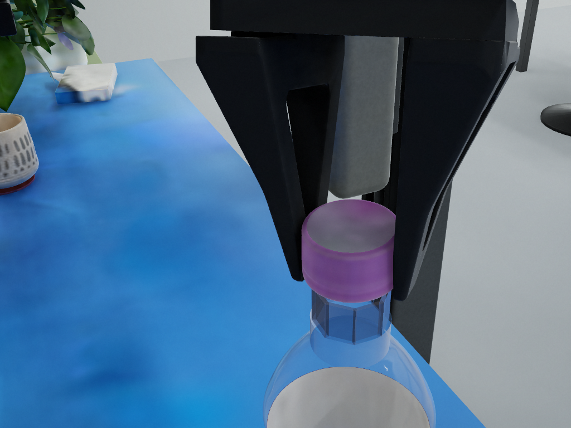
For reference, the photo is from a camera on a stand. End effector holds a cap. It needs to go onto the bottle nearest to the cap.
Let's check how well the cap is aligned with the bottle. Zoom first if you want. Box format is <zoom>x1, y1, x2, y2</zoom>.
<zoom>280, 190, 430, 340</zoom>
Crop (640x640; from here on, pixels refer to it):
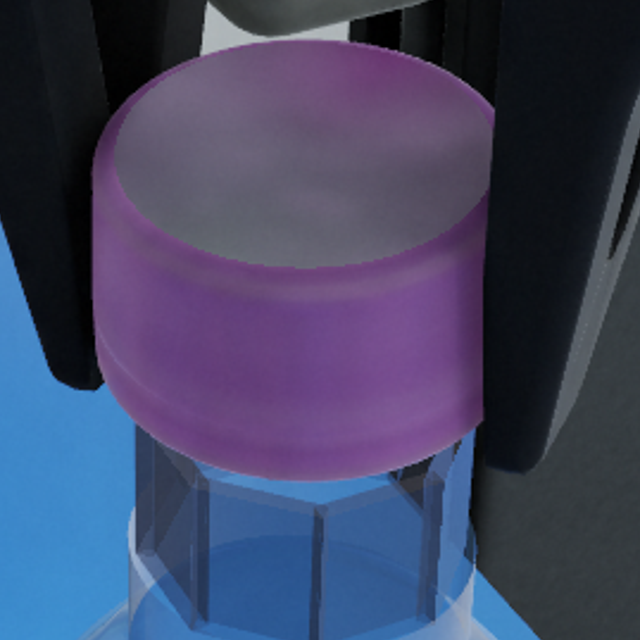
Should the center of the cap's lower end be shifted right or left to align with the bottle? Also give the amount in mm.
0.2 mm right
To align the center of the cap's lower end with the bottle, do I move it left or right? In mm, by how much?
0.2 mm right
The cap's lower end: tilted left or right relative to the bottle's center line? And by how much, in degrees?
2° right
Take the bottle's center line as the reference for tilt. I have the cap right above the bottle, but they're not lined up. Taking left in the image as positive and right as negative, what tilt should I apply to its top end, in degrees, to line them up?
-2°
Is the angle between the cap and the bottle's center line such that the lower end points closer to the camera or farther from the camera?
Farther
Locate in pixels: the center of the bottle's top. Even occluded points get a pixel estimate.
[305, 409]
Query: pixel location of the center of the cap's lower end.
[305, 338]
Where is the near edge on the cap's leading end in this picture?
[300, 485]
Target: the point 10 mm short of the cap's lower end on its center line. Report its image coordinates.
[304, 229]
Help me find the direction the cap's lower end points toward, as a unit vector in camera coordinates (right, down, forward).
[0.07, 0.82, 0.57]
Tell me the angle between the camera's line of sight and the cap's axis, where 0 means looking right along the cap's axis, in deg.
50
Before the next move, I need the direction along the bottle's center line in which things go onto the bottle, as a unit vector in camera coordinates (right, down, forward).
[0.03, 0.87, 0.50]
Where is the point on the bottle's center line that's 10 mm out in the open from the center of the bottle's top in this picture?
[309, 295]
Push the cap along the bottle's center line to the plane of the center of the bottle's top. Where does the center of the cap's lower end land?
[302, 406]
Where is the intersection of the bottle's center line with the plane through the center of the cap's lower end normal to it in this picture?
[308, 342]
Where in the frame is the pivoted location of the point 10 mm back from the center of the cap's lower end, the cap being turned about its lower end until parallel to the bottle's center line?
[309, 221]
